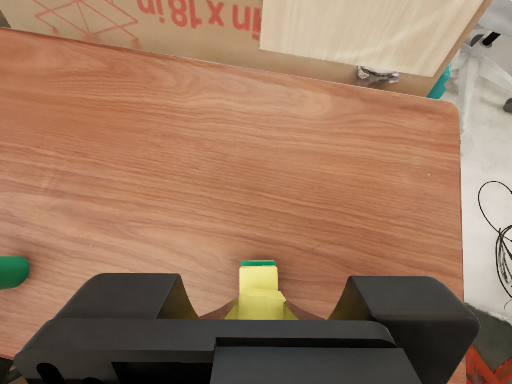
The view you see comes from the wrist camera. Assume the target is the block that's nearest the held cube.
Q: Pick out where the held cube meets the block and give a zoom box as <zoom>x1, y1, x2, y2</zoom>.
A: <zoom>170, 204, 350, 384</zoom>
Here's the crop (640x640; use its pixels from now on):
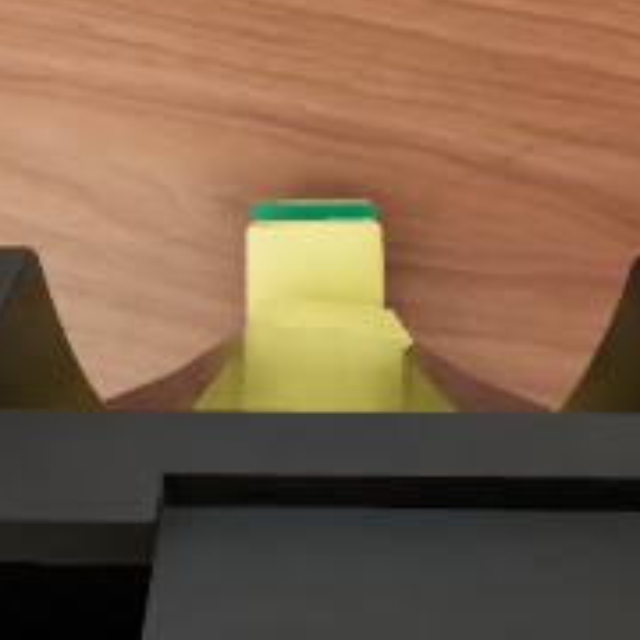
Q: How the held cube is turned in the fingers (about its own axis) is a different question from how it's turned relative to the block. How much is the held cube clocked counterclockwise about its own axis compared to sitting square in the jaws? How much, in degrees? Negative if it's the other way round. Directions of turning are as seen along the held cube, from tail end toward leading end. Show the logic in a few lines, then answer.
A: Across its leading end, its midline runs from [247, 373] to [388, 389]
Square in the fingers, that would run from [246, 380] to [389, 382]
So it's rolled about 5° clockwise
=> -5
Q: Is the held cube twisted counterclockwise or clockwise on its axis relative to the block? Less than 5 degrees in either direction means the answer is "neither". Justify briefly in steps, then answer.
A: Across its leading end, its midline runs from [247, 373] to [388, 389]
Matched to the block, that would run from [246, 382] to [389, 380]
So it's rolled about 7° clockwise
=> clockwise
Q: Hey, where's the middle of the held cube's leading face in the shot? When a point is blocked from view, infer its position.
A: [317, 381]
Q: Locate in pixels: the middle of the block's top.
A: [317, 380]
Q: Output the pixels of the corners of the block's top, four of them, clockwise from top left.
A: [246, 225], [382, 222], [395, 550], [246, 552]
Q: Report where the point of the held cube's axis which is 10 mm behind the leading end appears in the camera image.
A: [317, 395]
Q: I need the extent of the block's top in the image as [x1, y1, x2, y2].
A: [246, 222, 395, 552]
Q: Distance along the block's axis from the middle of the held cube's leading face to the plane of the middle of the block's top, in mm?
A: Unclear from nearly end-on: probably 0 to 18 mm. A side view would settle it.
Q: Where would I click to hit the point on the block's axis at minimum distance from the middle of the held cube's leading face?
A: [317, 382]
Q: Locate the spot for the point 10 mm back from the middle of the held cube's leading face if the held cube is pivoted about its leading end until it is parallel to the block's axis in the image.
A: [318, 394]
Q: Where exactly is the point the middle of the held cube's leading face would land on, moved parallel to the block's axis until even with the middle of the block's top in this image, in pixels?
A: [317, 379]
